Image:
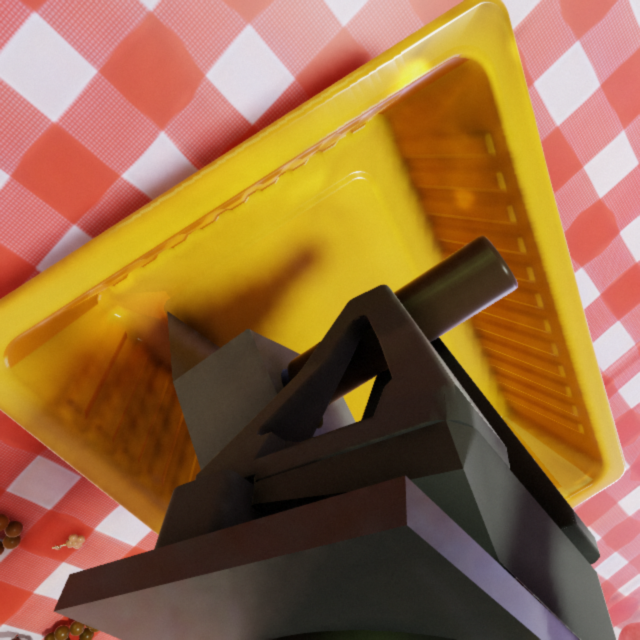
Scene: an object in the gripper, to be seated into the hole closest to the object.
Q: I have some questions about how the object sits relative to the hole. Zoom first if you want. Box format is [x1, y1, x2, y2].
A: [190, 220, 490, 520]
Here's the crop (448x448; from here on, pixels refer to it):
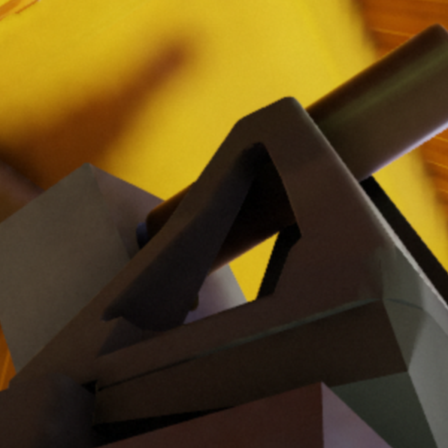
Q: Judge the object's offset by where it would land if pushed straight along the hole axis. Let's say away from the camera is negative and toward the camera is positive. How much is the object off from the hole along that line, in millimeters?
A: +2 mm
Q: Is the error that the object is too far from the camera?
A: No
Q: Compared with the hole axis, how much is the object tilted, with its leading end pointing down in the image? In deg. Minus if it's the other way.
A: -1
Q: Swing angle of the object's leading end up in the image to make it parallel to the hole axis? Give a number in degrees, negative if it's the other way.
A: -1
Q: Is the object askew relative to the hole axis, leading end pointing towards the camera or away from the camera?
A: Away
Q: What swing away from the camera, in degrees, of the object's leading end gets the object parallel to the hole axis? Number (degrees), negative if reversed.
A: -2
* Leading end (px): [169, 249]
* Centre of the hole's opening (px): [168, 265]
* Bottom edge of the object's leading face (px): [192, 285]
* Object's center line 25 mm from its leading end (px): [262, 189]
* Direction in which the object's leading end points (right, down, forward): [-0.80, 0.54, 0.27]
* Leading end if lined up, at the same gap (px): [179, 258]
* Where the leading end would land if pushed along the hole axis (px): [158, 256]
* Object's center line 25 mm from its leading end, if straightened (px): [262, 188]
